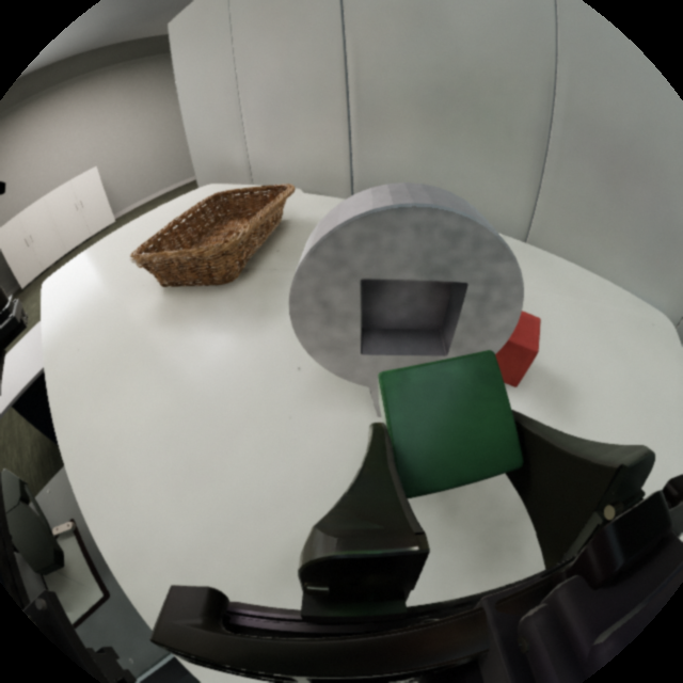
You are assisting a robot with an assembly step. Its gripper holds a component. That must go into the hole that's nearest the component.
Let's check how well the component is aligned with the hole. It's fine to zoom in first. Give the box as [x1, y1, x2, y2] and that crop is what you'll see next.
[310, 220, 610, 520]
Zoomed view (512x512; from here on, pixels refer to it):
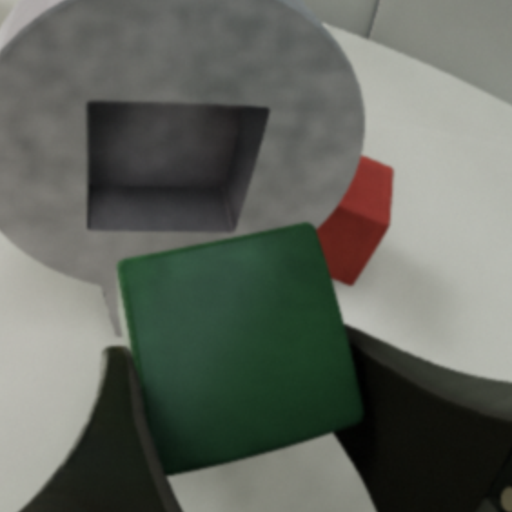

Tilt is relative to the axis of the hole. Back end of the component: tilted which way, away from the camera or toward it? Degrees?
Away from the camera, 21.4°

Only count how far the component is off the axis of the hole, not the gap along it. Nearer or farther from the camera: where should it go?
nearer

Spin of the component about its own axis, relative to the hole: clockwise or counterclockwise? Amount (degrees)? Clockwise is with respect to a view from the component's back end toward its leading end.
Counterclockwise, 5.3°

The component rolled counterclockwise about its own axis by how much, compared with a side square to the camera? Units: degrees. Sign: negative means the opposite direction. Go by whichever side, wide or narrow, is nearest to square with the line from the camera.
-12.7

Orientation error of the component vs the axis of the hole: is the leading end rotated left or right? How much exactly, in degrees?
Left, 5.7°

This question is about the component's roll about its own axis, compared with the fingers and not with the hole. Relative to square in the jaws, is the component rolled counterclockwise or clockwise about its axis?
Counterclockwise

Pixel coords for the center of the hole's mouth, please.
(171, 174)

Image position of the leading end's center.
(203, 270)

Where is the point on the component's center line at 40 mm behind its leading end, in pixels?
(234, 413)

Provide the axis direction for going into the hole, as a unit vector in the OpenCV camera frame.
[0.07, -0.72, 0.69]

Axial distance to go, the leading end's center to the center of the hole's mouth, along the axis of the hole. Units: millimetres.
31.2 mm

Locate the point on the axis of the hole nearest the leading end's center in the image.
(182, 254)
